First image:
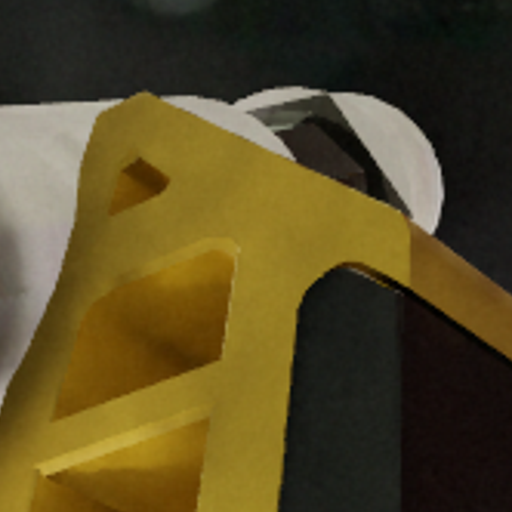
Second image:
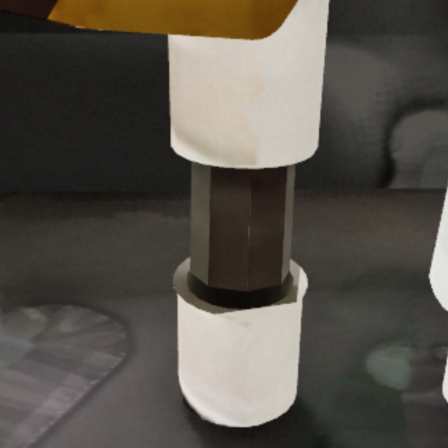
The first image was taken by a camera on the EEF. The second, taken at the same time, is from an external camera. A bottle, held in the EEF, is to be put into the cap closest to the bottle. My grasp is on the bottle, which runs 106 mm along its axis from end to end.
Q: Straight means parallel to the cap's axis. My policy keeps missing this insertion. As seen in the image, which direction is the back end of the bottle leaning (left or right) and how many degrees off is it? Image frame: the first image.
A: Left, 8 degrees

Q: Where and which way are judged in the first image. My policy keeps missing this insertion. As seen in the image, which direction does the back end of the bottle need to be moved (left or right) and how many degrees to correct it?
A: Right, 8 degrees

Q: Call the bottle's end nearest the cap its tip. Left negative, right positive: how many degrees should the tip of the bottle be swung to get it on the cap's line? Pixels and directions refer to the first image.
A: -8°

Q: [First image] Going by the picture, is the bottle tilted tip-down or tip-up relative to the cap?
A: tip-up

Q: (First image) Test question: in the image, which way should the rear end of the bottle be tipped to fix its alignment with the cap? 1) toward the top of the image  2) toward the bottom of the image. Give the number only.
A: 1
